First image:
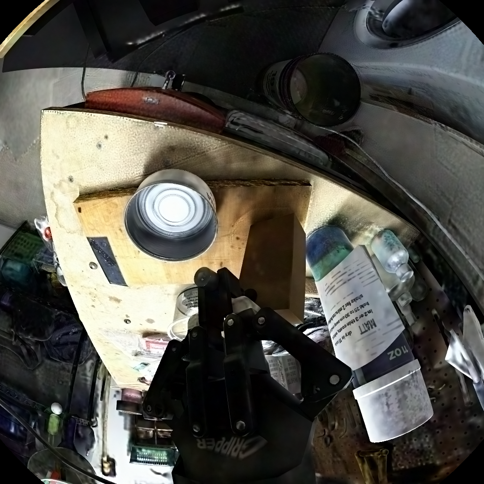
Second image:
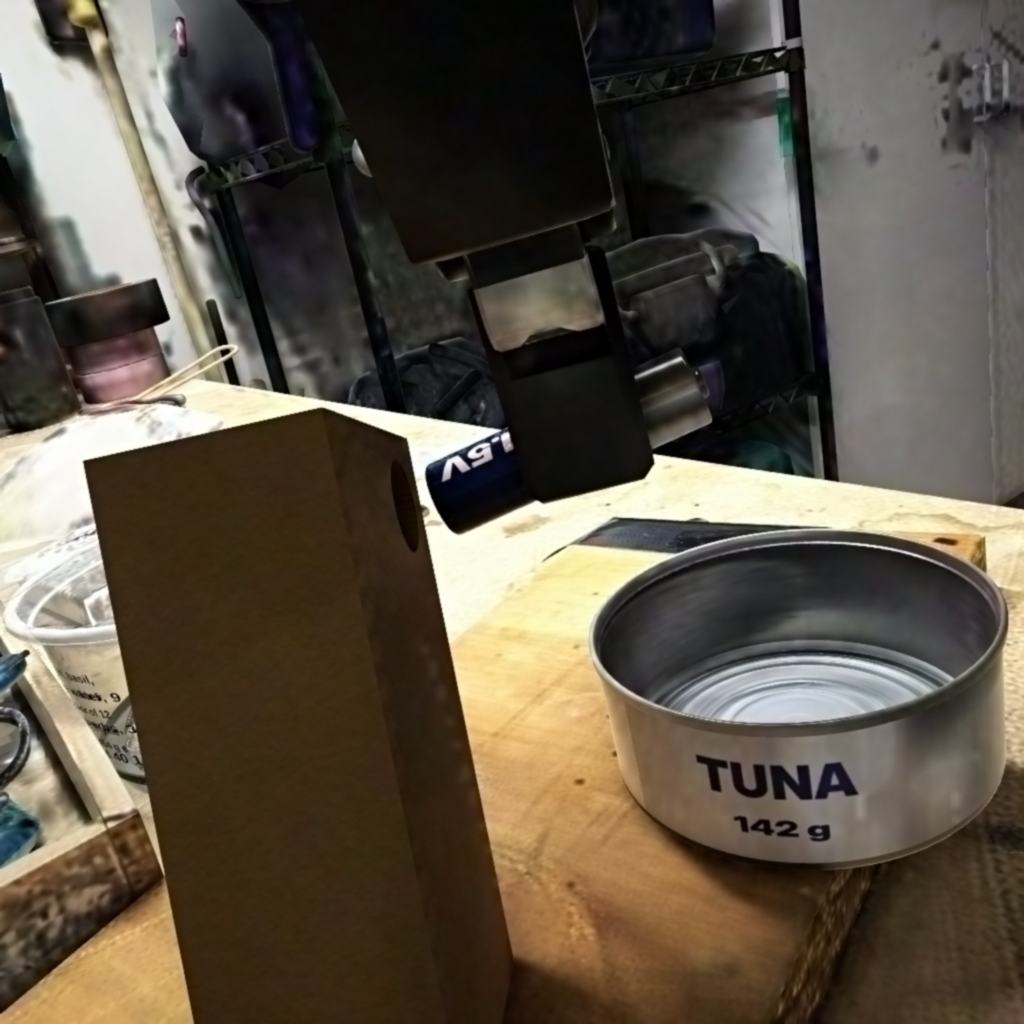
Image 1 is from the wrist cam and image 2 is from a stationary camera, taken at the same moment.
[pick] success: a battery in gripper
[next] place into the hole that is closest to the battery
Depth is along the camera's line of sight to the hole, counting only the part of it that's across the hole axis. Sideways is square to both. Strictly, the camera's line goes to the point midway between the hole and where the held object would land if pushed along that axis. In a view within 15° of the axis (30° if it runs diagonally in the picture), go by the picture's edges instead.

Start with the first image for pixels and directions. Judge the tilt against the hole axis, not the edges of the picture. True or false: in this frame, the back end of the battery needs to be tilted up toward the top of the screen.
True

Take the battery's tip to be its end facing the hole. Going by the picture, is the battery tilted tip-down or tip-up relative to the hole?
tip-up

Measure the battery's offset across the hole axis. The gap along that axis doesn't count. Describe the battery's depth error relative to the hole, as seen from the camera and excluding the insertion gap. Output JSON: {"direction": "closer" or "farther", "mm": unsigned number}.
{"direction": "farther", "mm": 6}

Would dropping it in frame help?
No

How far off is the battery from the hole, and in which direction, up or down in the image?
4 mm down

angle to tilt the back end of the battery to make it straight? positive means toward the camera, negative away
-12°

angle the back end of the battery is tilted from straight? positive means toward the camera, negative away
+12°
